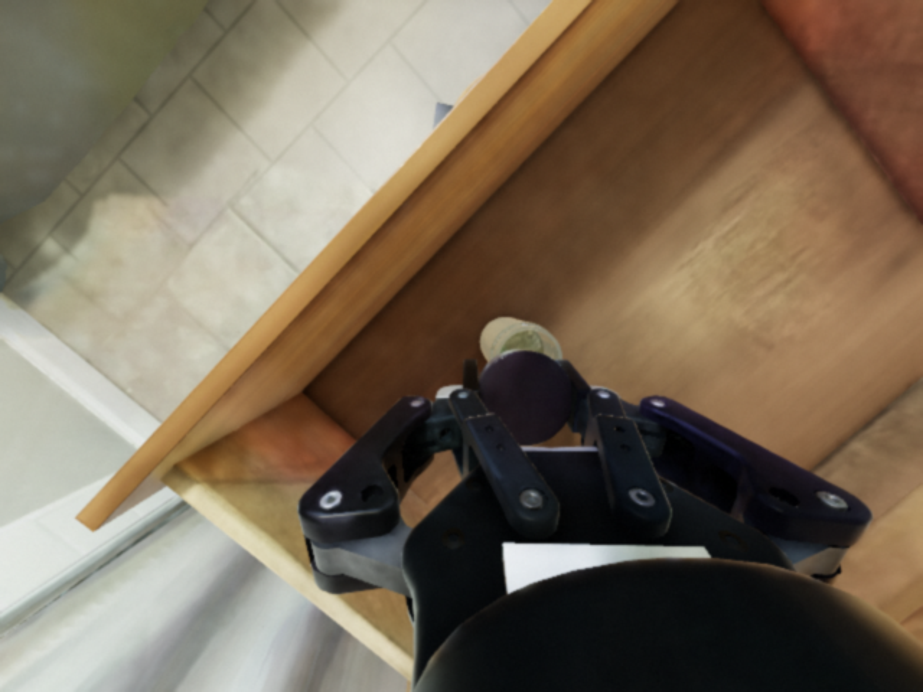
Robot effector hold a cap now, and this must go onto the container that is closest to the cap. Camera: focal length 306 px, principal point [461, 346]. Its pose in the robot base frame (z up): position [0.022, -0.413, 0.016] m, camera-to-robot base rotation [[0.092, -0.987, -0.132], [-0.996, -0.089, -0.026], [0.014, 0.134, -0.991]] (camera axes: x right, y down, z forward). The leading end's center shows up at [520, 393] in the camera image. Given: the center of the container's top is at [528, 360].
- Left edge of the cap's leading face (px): [475, 393]
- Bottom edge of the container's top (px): [527, 393]
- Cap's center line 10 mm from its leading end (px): [524, 397]
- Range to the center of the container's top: 17.8 cm
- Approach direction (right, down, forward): [-0.01, -0.13, 0.99]
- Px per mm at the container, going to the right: 1.8
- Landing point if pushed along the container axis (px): [511, 381]
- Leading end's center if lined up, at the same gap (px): [540, 369]
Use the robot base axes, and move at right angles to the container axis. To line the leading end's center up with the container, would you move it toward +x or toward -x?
+x
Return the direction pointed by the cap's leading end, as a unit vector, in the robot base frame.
[-0.08, -0.03, -1.00]
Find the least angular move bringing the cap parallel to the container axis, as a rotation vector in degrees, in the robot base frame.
[2, -5, 0]
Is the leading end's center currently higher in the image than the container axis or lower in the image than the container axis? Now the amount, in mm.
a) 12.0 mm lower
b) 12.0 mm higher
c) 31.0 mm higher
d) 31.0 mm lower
a
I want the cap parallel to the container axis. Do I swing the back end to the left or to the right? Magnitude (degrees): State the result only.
1° right
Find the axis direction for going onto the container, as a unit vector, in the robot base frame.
[0.00, 0.00, -1.00]
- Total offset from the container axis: 15.3 mm
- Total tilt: 5°
